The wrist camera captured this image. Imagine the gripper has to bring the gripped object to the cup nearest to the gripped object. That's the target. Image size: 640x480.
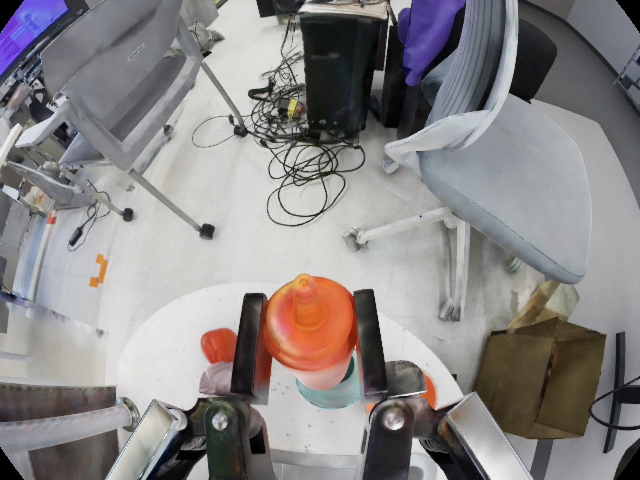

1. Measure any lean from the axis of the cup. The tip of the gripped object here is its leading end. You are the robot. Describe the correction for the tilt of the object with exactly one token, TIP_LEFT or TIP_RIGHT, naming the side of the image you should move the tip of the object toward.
TIP_RIGHT
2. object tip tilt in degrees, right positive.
-2.7
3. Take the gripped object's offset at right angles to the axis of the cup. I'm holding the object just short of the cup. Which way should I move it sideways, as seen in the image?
Right.
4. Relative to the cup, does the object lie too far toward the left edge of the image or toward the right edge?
It lies too far toward the left edge.
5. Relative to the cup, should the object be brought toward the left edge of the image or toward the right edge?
It should be brought toward the right edge.
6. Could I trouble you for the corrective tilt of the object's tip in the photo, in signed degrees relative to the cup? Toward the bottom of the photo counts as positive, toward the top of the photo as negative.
-12.2°
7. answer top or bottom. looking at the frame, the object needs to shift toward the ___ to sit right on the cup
bottom
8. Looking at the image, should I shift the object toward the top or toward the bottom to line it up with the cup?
Shift it toward the bottom of the image.
